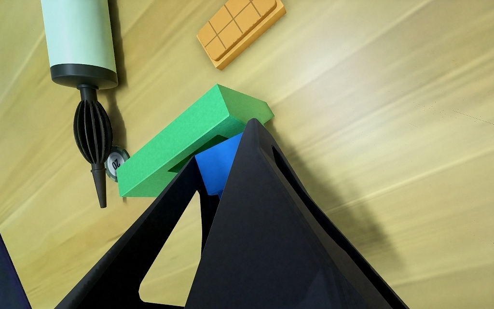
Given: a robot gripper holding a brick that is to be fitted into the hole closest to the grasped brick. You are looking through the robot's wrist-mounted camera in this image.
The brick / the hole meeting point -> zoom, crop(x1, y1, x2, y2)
crop(70, 20, 300, 250)
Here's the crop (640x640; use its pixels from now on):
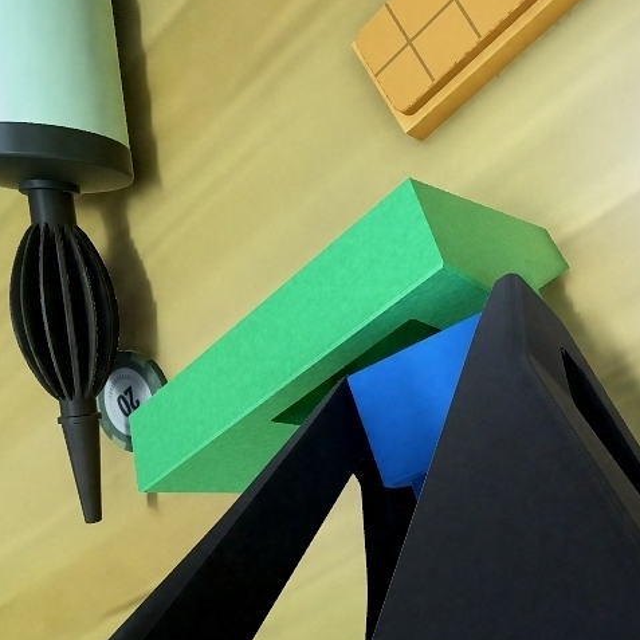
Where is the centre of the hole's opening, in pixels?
x=375, y=382
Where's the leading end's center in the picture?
x=445, y=346
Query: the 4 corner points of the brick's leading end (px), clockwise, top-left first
x=345, y=377, x=519, y=292, x=537, y=318, x=384, y=391
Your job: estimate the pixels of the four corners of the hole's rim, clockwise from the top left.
x=269, y=421, x=411, y=317, x=478, y=344, x=347, y=431
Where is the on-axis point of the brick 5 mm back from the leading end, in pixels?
x=456, y=372
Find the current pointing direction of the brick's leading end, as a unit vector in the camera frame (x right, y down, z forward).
[-0.37, -0.89, 0.26]
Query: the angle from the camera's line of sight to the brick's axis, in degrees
70.9 deg
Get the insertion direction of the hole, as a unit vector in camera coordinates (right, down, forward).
[-0.35, -0.85, 0.39]
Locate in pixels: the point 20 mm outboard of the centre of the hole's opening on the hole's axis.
x=406, y=479
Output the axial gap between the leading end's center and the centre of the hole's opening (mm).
4 mm
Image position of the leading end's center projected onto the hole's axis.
x=381, y=400
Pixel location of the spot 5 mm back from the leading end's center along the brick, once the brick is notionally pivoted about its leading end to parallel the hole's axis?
x=455, y=371
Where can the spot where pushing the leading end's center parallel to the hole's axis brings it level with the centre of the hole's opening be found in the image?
x=438, y=327
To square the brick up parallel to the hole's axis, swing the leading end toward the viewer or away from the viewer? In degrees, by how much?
away, 8.0 deg
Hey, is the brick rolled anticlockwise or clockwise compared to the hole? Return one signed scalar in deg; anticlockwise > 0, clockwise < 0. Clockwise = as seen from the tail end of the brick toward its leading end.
-15.1
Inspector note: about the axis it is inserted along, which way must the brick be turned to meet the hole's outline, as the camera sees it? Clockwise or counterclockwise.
counterclockwise
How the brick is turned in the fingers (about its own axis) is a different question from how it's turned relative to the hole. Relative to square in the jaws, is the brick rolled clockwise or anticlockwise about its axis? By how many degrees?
clockwise, 15.0 deg
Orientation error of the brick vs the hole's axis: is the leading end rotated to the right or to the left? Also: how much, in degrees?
left, 1.3 deg
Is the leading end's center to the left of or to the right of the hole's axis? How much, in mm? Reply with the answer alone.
right, 14 mm
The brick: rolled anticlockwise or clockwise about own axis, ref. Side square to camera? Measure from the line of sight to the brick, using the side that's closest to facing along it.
anticlockwise
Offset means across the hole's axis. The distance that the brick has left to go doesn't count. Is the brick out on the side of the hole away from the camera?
No
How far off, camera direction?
12 mm too close to the camera.
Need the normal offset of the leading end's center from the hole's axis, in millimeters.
19 mm
